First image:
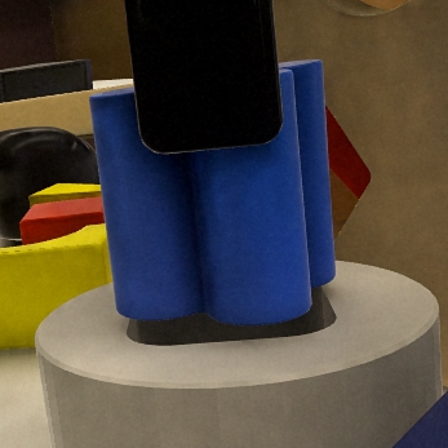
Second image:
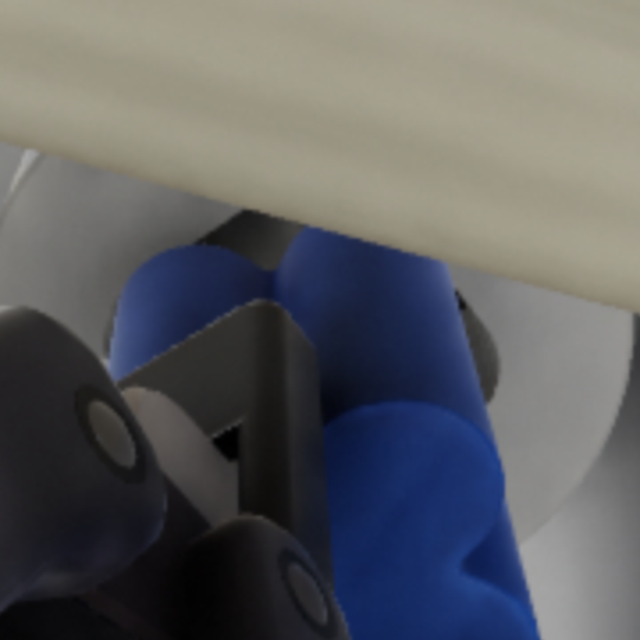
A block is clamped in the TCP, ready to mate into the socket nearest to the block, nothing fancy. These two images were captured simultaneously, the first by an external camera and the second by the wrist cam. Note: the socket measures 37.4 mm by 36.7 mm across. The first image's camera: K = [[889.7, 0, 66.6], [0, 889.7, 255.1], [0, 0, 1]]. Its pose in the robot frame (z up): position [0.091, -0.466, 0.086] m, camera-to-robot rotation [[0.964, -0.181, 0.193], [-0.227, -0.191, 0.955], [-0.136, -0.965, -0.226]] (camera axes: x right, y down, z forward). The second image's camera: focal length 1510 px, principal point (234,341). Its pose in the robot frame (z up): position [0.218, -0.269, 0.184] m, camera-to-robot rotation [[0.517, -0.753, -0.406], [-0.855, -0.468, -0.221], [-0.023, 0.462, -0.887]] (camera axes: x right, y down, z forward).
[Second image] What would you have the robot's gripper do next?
Roll the block 22 degrees counterclockwise, as seen from its rear end. Then slide it straight in.
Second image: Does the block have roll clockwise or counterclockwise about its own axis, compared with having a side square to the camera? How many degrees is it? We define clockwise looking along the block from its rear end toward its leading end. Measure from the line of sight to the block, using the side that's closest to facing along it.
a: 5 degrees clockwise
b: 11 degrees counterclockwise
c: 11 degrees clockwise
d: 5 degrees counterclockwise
b
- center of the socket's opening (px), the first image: (227,308)
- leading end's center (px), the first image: (227,291)
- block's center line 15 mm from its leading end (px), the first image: (219,214)
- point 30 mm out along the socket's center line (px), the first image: (211,151)
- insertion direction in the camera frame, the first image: [0.14, 0.96, 0.23]
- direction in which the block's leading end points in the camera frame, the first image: [0.14, 0.96, 0.24]
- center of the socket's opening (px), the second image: (301,357)
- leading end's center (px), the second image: (302,368)
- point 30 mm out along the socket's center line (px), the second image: (306,507)
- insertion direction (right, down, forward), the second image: [0.02, -0.46, 0.89]
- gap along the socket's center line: 3 mm
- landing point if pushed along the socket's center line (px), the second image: (302,354)
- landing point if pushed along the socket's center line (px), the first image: (229,308)
